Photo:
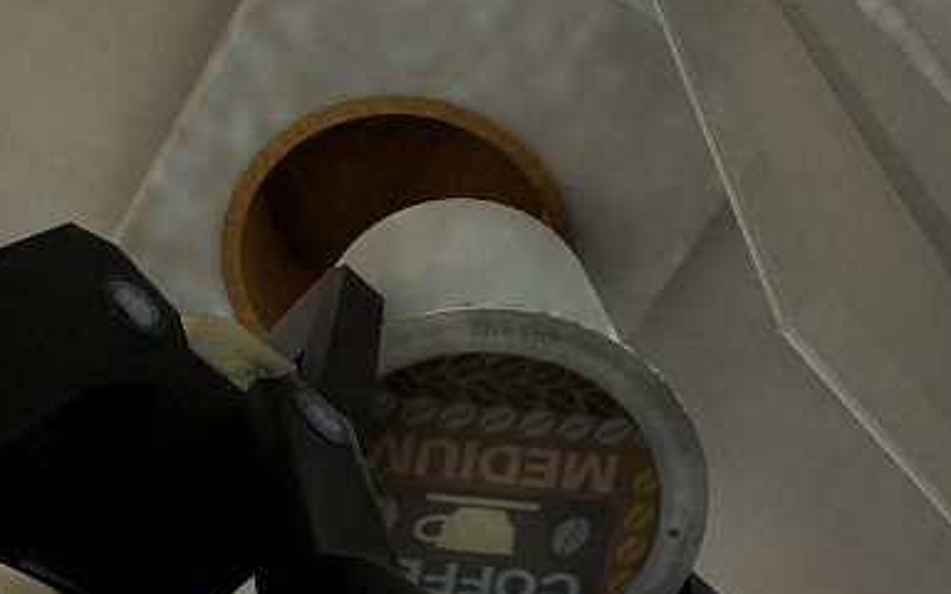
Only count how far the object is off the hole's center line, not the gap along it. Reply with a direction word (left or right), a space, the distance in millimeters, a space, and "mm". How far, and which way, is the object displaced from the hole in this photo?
right 8 mm
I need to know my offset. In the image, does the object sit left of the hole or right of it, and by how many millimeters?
Right of it, 8 mm
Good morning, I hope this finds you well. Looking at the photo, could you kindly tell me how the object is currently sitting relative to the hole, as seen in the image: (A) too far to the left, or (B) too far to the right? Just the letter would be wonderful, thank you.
B
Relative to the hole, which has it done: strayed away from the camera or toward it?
away
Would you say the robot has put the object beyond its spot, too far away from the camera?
Yes
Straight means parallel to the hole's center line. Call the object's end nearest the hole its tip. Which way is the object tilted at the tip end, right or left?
Left
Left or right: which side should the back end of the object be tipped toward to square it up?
Left
